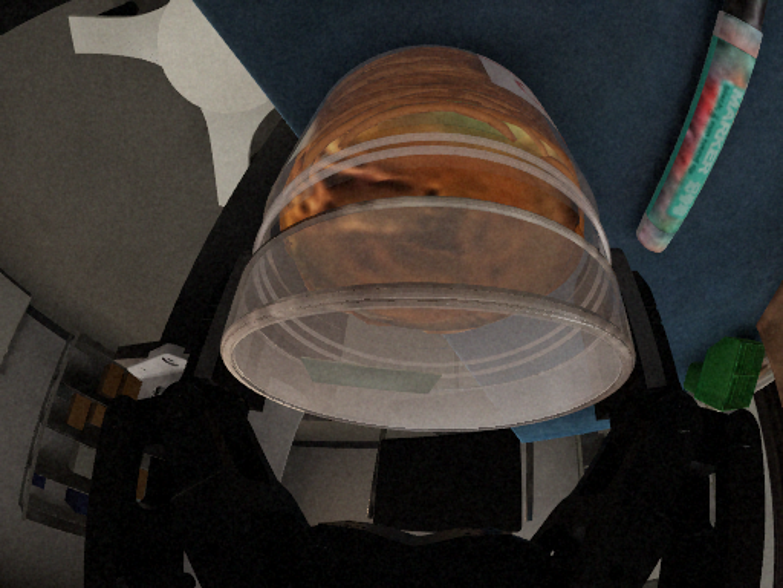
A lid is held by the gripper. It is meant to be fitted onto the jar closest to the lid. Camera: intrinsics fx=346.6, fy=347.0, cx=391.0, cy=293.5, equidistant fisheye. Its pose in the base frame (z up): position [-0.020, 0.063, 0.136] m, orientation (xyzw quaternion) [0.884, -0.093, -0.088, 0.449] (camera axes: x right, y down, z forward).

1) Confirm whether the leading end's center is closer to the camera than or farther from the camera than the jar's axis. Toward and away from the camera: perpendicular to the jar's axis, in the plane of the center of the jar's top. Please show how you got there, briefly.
Leading end at [428, 337], jar at [431, 310]
Gap along the axis ≈ 4.9 mm
Pushed straight on, it lands at [428, 318]
Its miss has a component of 7.9 px farther from the camera
Scale that way ≈ 2.39 px/mm
Offset = 7.9 / 2.39 = 3.3 mm
=> farther
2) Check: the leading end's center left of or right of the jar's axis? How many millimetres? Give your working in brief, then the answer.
Leading end at [428, 337], jar at [431, 310]
Gap along the axis ≈ 4.9 mm
Pushed straight on, it lands at [428, 318]
Its miss has a component of 2.6 px left
Scale that way ≈ 4.44 px/mm
Offset = 2.6 / 4.44 = 0.6 mm
=> left, 0.6 mm
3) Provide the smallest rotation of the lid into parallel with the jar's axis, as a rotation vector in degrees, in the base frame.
[-4, 1, 0]
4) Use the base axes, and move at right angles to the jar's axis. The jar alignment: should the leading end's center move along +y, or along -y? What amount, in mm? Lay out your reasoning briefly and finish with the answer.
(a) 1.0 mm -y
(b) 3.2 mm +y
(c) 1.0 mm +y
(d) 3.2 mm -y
Move right ≈ 0.6 mm, along [0.99, -0.16, 0.00]
Move farther from the camera ≈ -3.3 mm, along [-0.16, -0.99, 0.00]
y: 0.6 × -0.16 + -3.3 × -0.99 = 3.2 mm
=> b
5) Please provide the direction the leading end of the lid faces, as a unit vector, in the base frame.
[0.02, 0.07, -1.00]
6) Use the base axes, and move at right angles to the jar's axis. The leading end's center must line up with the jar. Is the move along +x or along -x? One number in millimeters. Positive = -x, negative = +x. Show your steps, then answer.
Move right ≈ 0.6 mm, along [0.99, -0.16, 0.00]
Move farther from the camera ≈ -3.3 mm, along [-0.16, -0.99, 0.00]
x: 0.6 × 0.99 + -3.3 × -0.16 = 1.1 mm
=> -1.1
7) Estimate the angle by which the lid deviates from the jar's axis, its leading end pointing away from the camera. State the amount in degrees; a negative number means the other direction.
-4
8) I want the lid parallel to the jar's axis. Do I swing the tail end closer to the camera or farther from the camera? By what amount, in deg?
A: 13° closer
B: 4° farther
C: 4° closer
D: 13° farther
C
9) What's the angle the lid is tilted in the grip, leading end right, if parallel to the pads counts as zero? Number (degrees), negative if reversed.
0
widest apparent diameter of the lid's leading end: 381 px
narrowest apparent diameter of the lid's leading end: 196 px
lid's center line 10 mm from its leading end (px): [426, 380]
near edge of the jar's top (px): [431, 145]
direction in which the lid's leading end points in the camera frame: [0.08, -0.85, 0.52]
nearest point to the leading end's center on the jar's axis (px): [431, 329]
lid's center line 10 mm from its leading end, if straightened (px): [427, 379]
